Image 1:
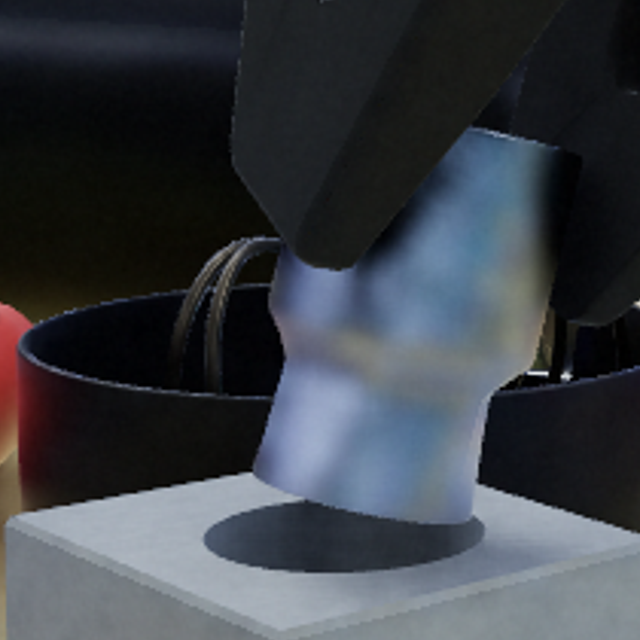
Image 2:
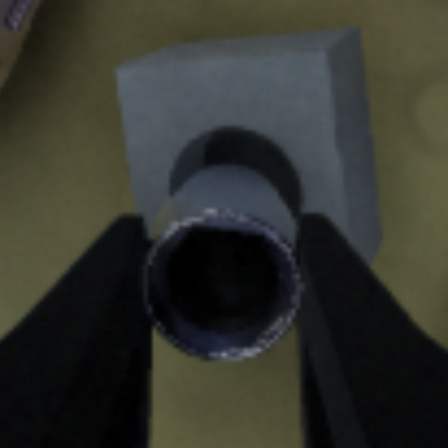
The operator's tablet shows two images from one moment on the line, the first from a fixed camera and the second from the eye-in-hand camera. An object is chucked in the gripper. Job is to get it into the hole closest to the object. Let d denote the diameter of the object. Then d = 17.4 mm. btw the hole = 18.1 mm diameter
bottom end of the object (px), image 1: (361,497)
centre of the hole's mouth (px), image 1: (346,532)
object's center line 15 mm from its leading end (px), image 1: (417,271)
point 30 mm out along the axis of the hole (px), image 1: (347,75)
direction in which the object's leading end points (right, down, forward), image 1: [-0.23, 0.97, -0.04]
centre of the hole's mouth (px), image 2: (234,195)
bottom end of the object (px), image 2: (228,217)
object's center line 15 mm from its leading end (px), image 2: (224,257)
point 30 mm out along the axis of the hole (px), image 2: (153,270)
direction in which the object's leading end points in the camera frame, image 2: [-0.05, -0.15, 0.99]
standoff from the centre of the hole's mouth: 2.9 mm
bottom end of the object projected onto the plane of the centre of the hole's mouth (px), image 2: (234,211)
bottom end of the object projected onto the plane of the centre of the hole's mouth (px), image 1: (361,540)
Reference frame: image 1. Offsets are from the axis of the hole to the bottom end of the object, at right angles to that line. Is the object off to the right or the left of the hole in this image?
The right
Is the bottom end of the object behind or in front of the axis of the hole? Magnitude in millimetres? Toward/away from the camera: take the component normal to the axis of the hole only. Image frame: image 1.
in front, 1.9 mm
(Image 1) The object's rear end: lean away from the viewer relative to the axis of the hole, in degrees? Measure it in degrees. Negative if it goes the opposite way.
6
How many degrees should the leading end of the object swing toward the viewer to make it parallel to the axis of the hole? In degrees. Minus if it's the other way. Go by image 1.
-6
